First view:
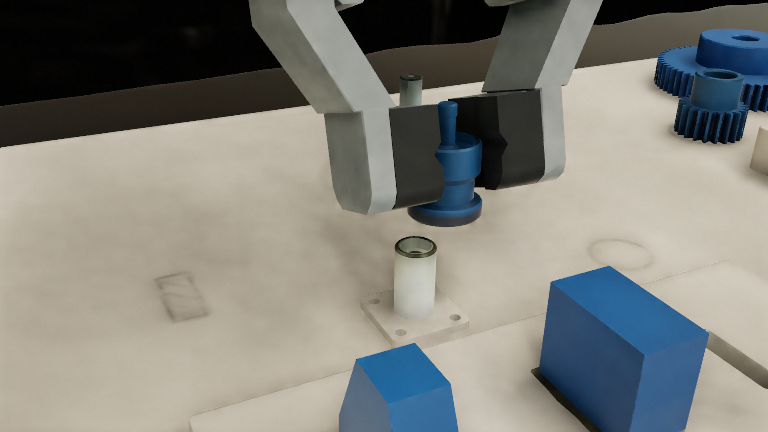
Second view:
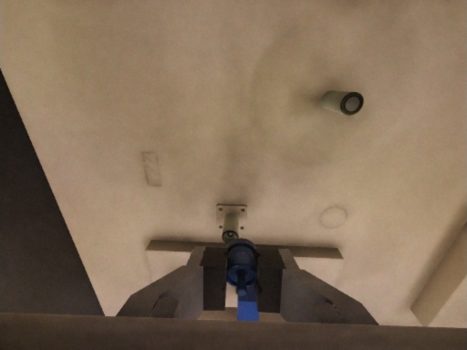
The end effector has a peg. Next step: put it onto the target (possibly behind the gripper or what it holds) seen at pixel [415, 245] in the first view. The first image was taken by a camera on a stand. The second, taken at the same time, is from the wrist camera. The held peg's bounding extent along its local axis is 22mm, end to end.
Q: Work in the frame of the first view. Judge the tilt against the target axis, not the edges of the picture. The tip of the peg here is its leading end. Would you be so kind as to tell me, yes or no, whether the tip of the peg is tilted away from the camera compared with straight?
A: No

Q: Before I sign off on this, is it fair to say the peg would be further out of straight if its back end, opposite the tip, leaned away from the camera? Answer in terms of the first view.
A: Yes

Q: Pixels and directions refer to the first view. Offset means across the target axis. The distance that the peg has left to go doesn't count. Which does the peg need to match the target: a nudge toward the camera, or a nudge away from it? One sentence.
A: It needs a nudge toward the camera.

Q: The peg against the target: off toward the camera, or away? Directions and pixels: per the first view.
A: away

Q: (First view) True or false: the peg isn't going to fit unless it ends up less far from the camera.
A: True

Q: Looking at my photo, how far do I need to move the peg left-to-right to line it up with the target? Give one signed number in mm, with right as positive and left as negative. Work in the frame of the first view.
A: -5.3 mm
